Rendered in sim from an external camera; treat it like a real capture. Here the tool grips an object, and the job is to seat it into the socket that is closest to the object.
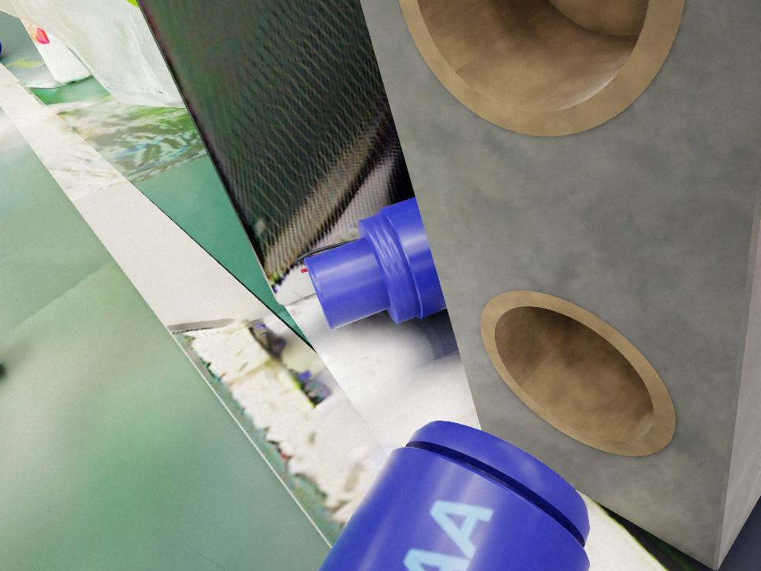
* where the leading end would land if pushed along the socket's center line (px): [603, 346]
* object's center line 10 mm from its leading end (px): [475, 524]
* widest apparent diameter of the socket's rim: 187 px
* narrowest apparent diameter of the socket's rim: 93 px
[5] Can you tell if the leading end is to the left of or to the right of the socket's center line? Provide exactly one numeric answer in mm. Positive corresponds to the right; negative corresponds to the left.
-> 1.7
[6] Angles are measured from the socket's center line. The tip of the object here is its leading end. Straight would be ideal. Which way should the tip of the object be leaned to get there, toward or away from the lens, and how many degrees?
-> Away from the lens, 4°
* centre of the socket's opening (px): [566, 375]
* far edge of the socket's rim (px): [540, 406]
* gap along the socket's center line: 30.1 mm
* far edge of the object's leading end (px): [485, 483]
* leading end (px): [502, 466]
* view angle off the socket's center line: 58°
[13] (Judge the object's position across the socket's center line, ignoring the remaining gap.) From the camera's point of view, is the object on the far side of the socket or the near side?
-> The near side
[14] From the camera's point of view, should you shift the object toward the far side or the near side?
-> The far side
